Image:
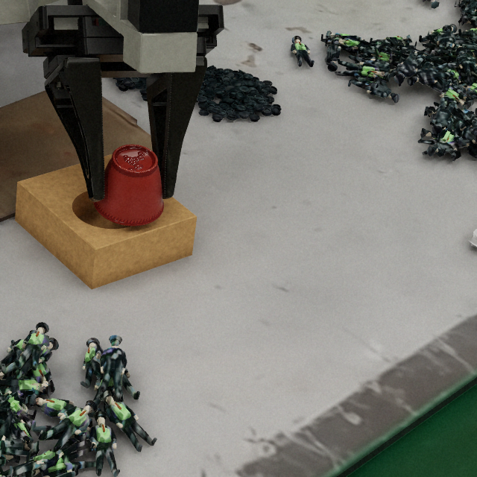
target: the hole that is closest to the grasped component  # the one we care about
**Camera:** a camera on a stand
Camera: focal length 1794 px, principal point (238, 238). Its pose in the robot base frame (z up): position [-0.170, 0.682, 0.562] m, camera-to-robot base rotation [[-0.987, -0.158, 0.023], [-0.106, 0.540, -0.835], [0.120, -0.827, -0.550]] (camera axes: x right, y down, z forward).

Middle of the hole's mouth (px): (108, 208)
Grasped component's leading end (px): (128, 203)
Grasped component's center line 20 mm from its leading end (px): (132, 175)
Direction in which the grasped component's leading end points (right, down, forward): [-0.15, 0.76, 0.63]
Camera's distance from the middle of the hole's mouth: 98.6 cm
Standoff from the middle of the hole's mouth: 5.4 mm
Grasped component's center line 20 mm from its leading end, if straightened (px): (131, 172)
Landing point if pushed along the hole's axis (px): (127, 212)
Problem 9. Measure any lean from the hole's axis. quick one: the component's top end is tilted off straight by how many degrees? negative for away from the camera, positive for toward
+6°
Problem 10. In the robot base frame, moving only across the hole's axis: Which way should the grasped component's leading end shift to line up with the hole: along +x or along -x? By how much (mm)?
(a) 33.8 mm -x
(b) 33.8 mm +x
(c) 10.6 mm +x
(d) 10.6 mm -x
c
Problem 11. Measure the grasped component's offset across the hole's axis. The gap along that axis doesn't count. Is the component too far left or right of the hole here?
right
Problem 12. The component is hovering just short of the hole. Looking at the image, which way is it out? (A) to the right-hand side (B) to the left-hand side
A
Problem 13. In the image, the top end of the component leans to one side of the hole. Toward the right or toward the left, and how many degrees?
Toward the right, 2°
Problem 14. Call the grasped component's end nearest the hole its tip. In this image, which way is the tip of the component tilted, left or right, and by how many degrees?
Left, 2 degrees
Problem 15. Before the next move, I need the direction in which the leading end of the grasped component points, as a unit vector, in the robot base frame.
[0.04, -0.10, -0.99]
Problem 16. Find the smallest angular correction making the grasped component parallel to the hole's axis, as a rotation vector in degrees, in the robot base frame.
[6, 2, 0]
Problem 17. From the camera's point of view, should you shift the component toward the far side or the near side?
The far side
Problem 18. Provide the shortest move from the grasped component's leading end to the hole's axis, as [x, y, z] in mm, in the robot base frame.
[10.6, -0.6, 0.0]
